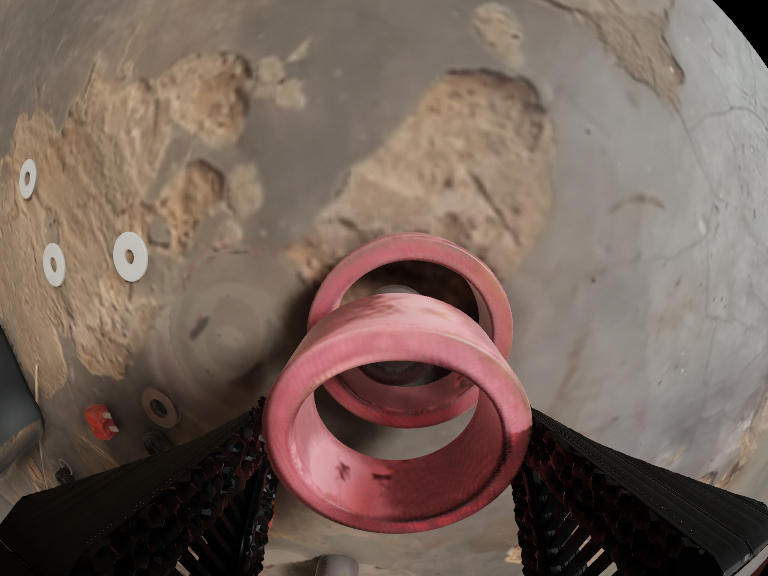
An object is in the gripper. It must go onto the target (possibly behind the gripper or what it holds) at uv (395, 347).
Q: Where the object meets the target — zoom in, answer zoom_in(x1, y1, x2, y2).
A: zoom_in(270, 220, 560, 510)
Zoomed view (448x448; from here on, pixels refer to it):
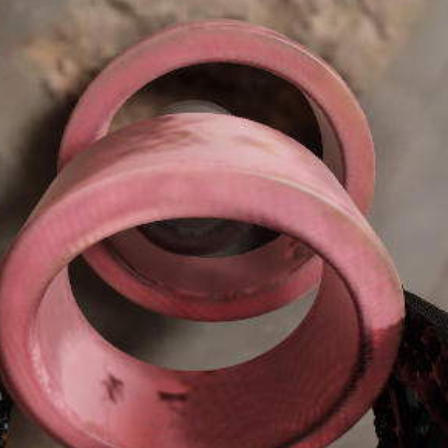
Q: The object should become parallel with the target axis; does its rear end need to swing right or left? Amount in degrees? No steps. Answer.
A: 0°
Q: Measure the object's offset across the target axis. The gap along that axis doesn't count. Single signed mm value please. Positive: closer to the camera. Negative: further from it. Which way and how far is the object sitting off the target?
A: -16
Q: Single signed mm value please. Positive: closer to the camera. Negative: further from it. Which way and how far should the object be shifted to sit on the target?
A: 16
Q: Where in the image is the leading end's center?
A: (195, 274)
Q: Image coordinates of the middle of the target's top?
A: (193, 197)
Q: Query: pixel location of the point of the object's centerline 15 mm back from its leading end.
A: (195, 316)
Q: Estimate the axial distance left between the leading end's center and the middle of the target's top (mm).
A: 3
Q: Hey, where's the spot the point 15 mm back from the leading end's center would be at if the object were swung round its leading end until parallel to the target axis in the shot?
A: (195, 316)
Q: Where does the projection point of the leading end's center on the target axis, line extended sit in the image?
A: (193, 202)
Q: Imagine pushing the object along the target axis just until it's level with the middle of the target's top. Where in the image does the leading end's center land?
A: (195, 268)
